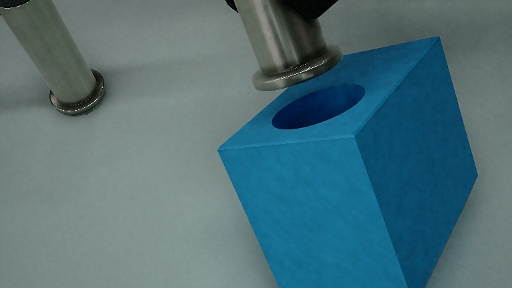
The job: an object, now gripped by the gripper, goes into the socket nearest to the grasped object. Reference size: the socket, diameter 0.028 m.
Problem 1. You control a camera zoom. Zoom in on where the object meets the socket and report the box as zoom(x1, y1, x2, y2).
zoom(190, 0, 420, 230)
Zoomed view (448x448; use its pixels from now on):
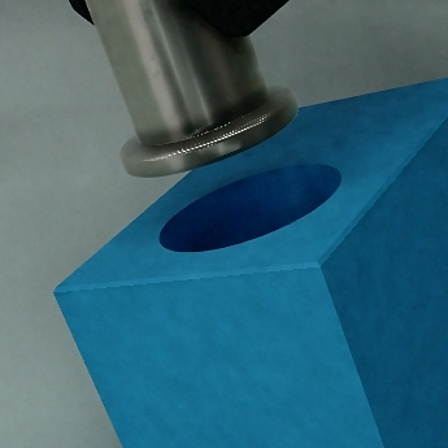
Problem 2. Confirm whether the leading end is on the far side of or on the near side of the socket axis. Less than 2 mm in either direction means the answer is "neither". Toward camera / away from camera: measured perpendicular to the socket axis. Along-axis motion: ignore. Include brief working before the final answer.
Leading end at (211, 141), socket at (248, 206)
Gap along the axis ≈ 11.3 mm
Pushed straight in, it lands at (237, 212)
Its miss has a component of 1.7 px to the near side
Scale that way ≈ 2.15 px/mm
Offset = 1.7 / 2.15 = 0.8 mm
Answer: neither
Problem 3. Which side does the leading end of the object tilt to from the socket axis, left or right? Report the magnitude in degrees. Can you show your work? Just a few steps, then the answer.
Leading end at (211, 141)
10 mm back along its center line: (188, 75)
If it were straight, that would be at (186, 75)
The difference has a component of 1.3 px right
At about 7.23 px/mm, that's 1.3 / 7.23 = 0.2 mm
Its back end leans asin(0.2 / 10) = 1° that way, so its leading end points left
Answer: 1° left
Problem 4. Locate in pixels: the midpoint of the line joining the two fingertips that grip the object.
(151, 24)
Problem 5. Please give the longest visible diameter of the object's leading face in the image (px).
185
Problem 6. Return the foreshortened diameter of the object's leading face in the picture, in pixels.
43
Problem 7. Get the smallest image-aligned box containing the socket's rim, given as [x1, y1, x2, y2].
[159, 164, 340, 252]
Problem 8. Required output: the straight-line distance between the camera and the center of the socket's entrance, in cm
16.4 cm
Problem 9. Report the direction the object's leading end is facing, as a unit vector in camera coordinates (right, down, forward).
[0.35, 0.88, 0.32]
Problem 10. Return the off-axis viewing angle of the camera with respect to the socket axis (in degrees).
72
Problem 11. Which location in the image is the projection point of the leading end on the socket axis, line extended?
(222, 135)
